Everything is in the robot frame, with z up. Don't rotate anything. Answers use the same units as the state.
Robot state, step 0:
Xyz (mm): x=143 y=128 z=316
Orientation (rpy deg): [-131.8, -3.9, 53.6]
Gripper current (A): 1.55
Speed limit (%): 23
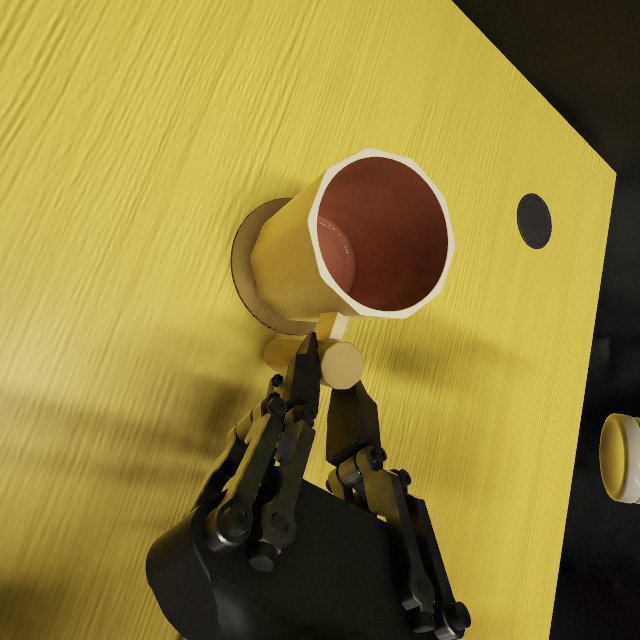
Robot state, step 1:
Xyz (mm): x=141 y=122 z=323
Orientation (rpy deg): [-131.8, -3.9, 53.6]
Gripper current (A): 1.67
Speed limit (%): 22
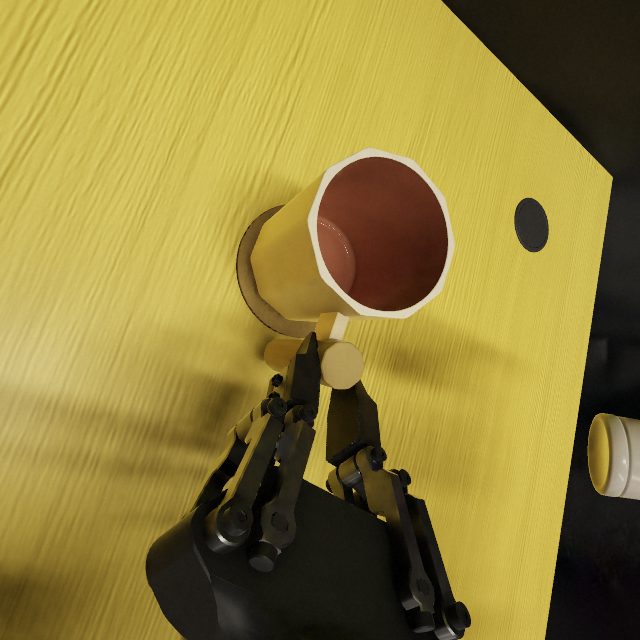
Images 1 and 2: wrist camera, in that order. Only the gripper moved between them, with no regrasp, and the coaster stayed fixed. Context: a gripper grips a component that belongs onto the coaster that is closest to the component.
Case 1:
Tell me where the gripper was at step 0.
x=143 y=128 z=316
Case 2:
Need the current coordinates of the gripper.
x=141 y=122 z=323
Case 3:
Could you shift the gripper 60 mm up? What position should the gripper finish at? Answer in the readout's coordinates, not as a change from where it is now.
x=141 y=122 z=383
